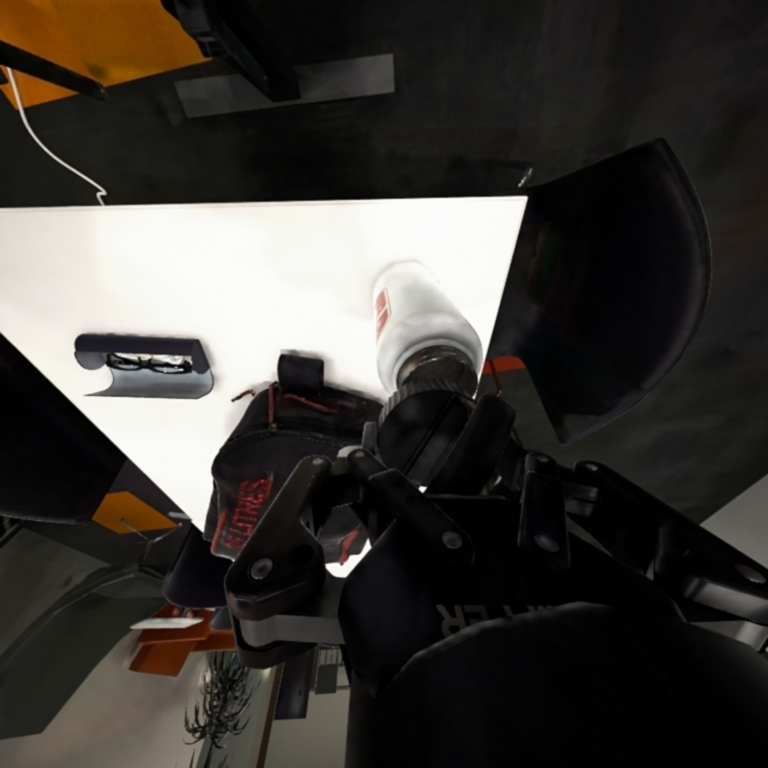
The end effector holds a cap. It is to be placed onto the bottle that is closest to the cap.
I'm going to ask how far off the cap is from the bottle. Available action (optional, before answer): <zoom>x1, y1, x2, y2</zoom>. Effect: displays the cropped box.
<zoom>300, 300, 550, 550</zoom>
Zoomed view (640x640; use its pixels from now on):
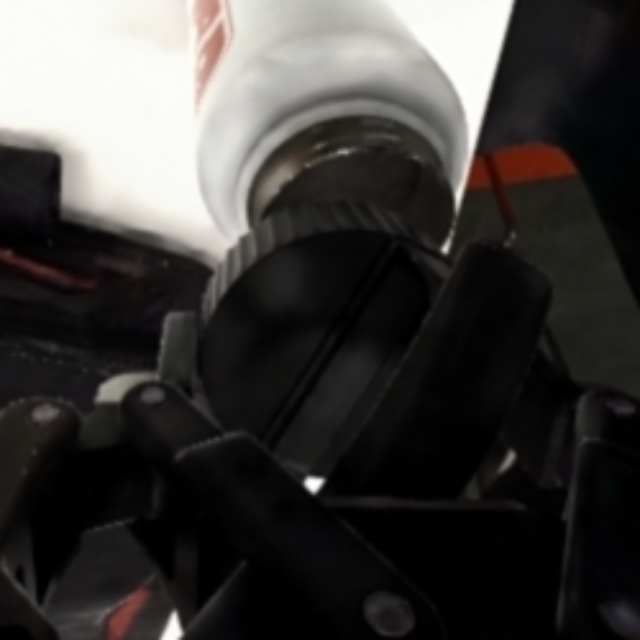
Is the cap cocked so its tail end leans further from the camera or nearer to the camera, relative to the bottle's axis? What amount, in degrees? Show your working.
If it were straight, the cap would be seen about 48° from end-on
It's seen about 31° from end-on
Its tail end leans 48 - 31 = 17° nearer to the camera, so its leading end points further from the camera
So: 17° nearer
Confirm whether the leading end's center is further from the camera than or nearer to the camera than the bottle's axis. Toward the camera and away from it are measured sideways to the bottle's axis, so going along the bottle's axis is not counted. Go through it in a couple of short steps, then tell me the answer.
Leading end at [328, 317], bottle at [355, 232]
Gap along the axis ≈ 22.6 mm
Pushed straight on, it lands at [314, 262]
Its miss has a component of 18.0 px further from the camera
Scale that way ≈ 2.55 px/mm
Offset = 18.0 / 2.55 = 7.1 mm
So: further
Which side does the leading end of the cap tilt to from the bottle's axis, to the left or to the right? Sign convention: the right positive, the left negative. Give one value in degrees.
-3
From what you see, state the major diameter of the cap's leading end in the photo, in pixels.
254
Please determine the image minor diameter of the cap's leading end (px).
221
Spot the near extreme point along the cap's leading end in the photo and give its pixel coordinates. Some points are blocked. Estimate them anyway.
[289, 205]
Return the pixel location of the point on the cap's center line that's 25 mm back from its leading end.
[346, 370]
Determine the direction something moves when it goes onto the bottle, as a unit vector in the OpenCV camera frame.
[-0.04, -0.60, 0.80]
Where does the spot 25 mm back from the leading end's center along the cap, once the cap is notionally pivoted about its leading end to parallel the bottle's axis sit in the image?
[347, 393]
